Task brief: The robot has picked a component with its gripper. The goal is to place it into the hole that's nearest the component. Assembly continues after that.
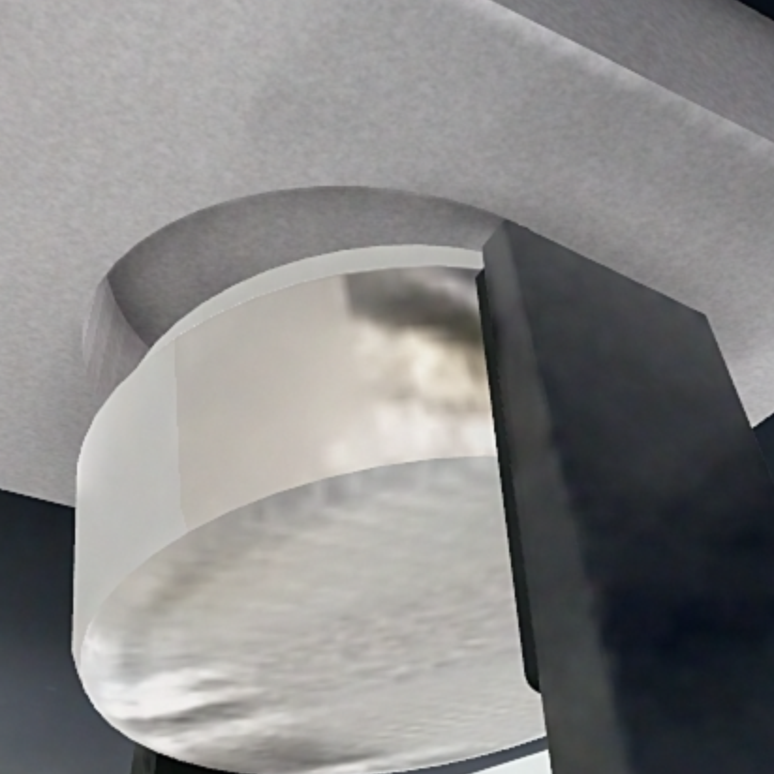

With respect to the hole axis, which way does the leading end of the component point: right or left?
left
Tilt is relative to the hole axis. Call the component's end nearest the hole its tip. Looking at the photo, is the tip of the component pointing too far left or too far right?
It's pointing too far left.
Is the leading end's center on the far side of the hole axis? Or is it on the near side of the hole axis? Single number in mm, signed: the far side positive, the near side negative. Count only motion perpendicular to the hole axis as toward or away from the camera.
-6
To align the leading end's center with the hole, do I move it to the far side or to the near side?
far side
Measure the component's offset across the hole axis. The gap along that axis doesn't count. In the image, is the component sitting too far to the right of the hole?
Yes
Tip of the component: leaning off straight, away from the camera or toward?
Away
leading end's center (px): [378, 428]
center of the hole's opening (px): [360, 382]
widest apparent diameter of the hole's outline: 550 px
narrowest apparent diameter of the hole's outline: 328 px
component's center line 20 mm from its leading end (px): [400, 567]
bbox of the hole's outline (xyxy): [82, 186, 631, 516]
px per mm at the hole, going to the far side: 4.4
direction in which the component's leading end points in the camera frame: [-0.17, -0.76, 0.62]
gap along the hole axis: 11 mm
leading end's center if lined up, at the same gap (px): [356, 453]
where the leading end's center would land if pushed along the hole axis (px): [381, 356]
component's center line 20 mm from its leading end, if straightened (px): [372, 574]
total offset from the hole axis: 6 mm
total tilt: 10 degrees
